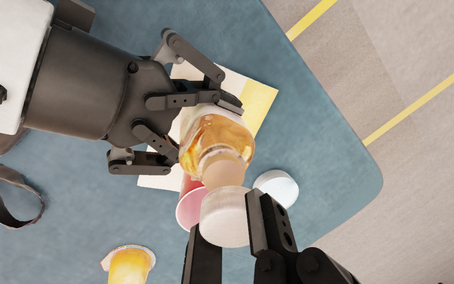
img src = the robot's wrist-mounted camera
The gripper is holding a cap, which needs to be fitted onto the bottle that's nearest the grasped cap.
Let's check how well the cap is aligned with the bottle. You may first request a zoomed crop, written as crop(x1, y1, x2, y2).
crop(170, 130, 280, 240)
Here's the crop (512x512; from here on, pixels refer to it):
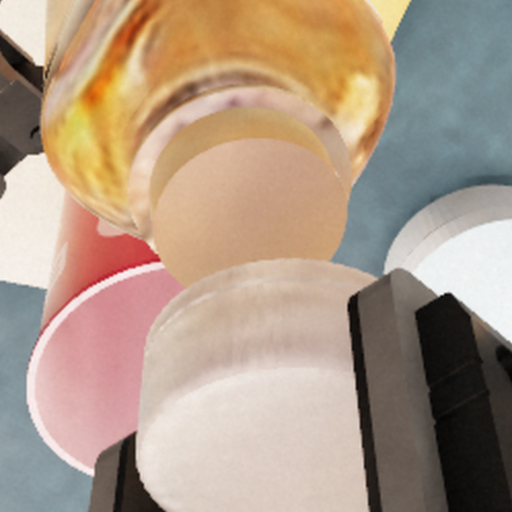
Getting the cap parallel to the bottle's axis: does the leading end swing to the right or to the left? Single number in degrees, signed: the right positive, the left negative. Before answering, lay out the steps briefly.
Leading end at (286, 356)
10 mm back along its center line: (289, 419)
If it were straight, that would be at (300, 411)
The difference has a component of 13.1 px to the left
At about 7.78 px/mm, that's 13.1 / 7.78 = 1.7 mm
Its rear end leans asin(1.7 / 10) = 10° that way, so its leading end points to the right
Answer: -10
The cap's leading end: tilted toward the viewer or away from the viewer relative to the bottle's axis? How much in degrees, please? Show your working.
Leading end at (286, 356)
10 mm back along its center line: (289, 419)
If it were straight, that would be at (300, 411)
The difference has a component of 6.5 px away from the viewer
At about 5.6 px/mm, that's 6.5 / 5.6 = 1.2 mm
Its rear end leans asin(1.2 / 10) = 7° that way, so its leading end points toward the viewer
Answer: 7° toward
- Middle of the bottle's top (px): (252, 223)
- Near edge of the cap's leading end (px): (258, 259)
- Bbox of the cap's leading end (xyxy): [144, 257, 428, 441]
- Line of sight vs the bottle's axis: 37°
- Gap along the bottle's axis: 30.5 mm
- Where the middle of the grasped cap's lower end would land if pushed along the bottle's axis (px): (252, 224)
